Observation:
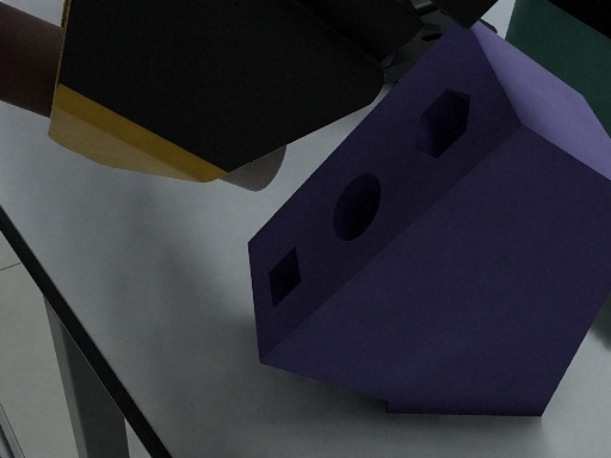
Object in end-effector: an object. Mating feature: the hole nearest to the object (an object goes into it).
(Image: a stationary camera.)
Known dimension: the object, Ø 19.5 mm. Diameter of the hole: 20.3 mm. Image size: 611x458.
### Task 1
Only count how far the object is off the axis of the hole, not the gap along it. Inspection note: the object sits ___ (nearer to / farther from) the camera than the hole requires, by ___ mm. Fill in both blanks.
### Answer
Nearer to, 1 mm

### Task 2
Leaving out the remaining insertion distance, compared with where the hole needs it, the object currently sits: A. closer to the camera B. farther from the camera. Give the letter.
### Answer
A

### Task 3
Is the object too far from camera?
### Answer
No

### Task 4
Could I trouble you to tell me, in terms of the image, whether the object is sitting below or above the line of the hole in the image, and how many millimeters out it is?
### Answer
Above, 2 mm

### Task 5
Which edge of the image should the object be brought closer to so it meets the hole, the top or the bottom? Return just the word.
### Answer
bottom

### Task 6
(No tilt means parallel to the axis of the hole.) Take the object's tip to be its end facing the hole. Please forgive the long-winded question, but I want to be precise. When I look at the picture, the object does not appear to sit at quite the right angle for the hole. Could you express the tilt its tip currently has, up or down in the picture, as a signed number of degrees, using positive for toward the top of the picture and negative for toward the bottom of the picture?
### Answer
+4°
